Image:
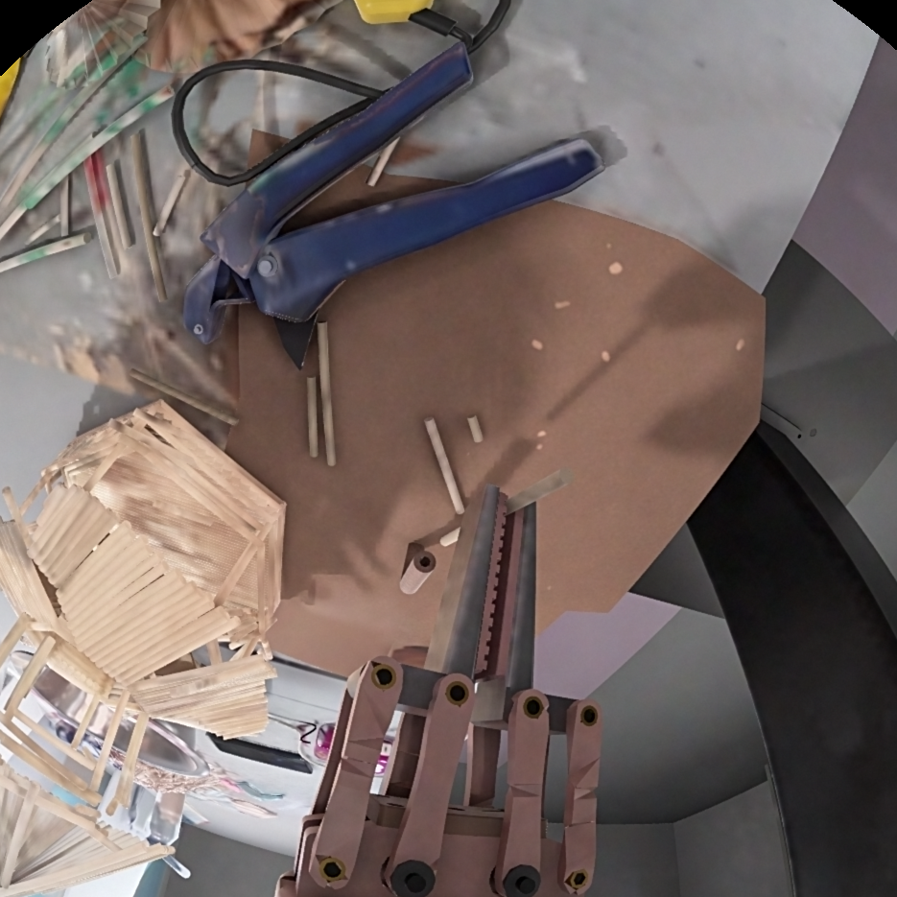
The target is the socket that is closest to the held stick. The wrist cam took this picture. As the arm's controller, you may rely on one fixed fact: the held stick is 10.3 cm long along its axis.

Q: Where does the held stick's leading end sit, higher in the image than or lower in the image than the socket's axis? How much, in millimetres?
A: 6.7 mm higher
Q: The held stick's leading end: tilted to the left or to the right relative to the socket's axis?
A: Left
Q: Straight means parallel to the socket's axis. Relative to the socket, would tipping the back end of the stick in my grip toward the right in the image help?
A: No
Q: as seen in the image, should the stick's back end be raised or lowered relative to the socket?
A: it should be raised.
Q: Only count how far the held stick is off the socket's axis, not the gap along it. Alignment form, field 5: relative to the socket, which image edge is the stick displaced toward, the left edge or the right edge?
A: Right edge
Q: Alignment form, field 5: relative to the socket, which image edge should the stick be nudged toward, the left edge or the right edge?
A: Left edge
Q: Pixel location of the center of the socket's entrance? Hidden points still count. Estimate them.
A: (424, 561)
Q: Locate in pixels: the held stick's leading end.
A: (444, 541)
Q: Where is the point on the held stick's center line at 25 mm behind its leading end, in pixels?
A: (463, 531)
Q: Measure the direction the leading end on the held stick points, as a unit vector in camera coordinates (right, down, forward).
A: [-0.33, 0.16, 0.93]
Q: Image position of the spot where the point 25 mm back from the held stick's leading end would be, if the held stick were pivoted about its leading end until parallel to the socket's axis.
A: (458, 523)
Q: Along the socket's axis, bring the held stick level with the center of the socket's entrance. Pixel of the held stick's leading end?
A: (439, 549)
